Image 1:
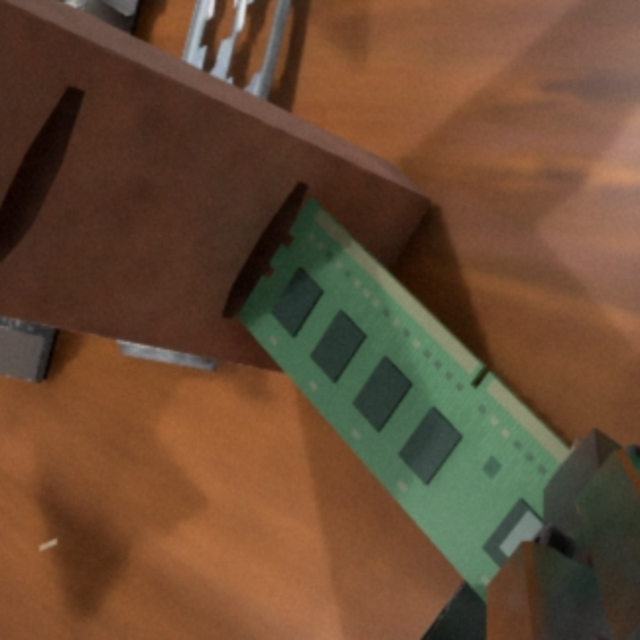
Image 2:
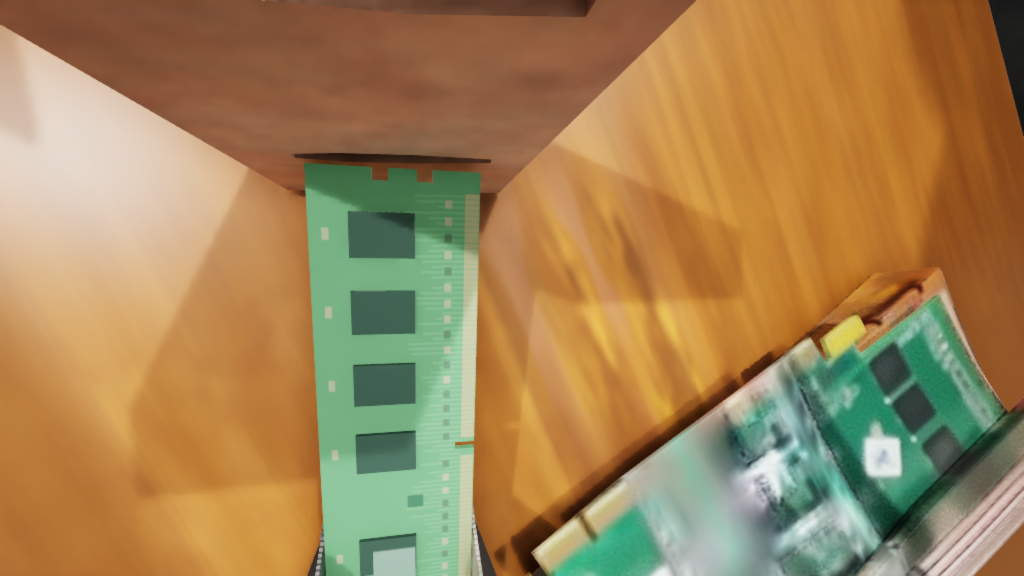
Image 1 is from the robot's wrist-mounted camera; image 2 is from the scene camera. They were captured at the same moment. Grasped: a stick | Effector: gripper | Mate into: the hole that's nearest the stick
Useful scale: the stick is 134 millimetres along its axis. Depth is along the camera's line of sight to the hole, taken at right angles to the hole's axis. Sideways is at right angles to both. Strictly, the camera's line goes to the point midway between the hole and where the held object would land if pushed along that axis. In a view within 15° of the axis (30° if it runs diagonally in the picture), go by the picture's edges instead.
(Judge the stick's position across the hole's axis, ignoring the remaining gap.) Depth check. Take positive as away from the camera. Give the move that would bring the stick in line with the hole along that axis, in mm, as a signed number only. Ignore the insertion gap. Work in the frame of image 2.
-2.0
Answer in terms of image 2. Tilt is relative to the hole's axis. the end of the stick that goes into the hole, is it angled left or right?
right
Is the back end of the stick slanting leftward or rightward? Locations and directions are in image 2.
It slants leftward.
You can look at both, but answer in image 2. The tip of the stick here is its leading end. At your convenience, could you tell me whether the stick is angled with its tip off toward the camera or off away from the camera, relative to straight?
Toward
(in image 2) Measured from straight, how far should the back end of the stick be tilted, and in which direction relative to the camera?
8.8°, toward the camera
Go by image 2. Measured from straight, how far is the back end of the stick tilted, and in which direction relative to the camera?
8.8°, away from the camera
